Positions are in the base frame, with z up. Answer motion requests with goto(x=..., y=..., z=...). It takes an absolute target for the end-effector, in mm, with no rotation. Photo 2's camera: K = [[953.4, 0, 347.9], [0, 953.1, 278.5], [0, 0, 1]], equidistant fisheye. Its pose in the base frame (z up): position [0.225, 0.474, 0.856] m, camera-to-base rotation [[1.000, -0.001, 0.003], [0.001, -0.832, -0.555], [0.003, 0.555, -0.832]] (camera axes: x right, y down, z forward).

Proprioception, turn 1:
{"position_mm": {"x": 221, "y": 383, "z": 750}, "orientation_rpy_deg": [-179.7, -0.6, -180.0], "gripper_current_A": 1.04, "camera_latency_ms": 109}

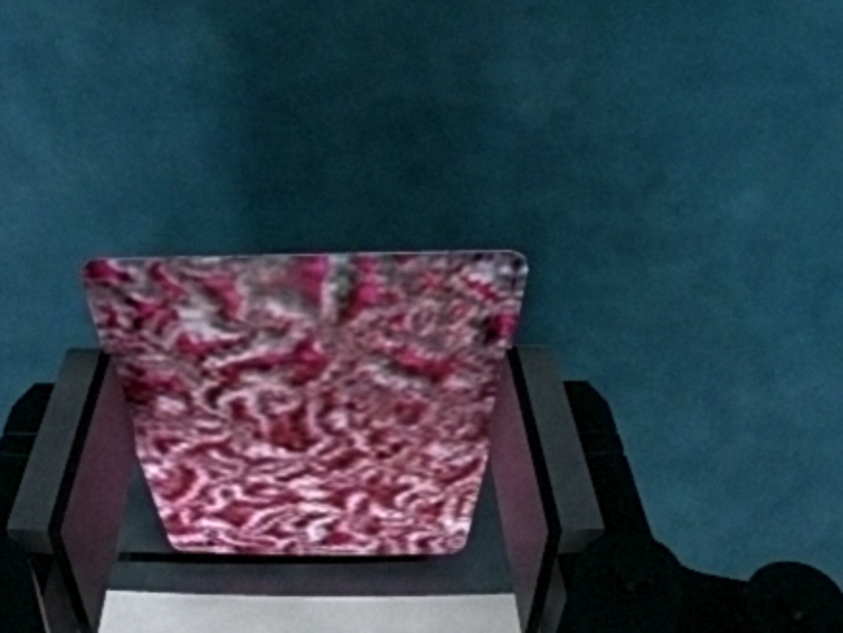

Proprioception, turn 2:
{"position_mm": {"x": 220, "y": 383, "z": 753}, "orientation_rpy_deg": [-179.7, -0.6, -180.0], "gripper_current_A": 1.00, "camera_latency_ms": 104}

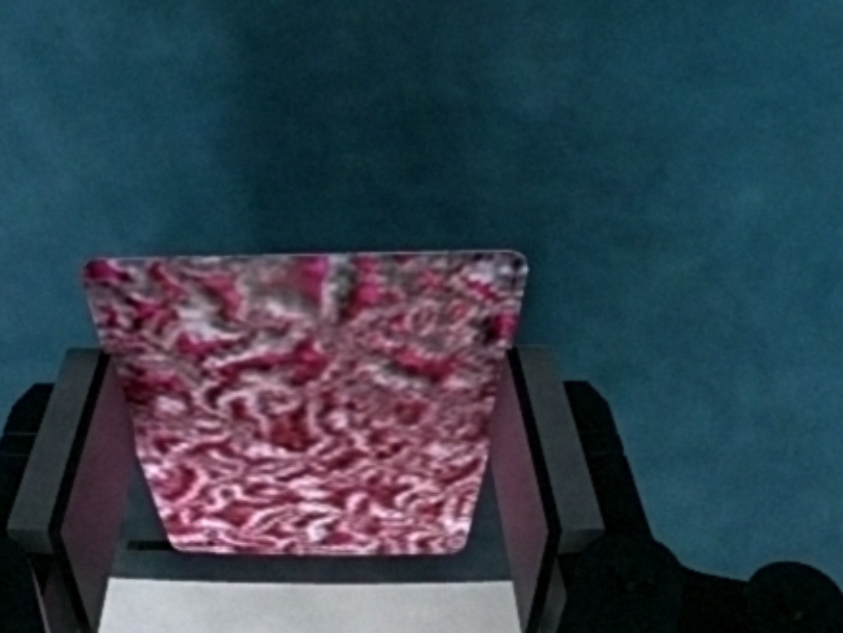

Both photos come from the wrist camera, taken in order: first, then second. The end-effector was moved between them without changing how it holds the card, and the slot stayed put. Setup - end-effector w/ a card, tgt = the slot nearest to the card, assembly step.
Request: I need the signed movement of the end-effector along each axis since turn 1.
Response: {"x": -1, "y": 0, "z": 3}

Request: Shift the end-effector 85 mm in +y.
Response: goto(x=220, y=468, z=753)

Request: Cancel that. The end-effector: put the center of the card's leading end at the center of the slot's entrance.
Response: goto(x=212, y=378, z=747)

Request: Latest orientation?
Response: [-179.7, -0.6, -180.0]
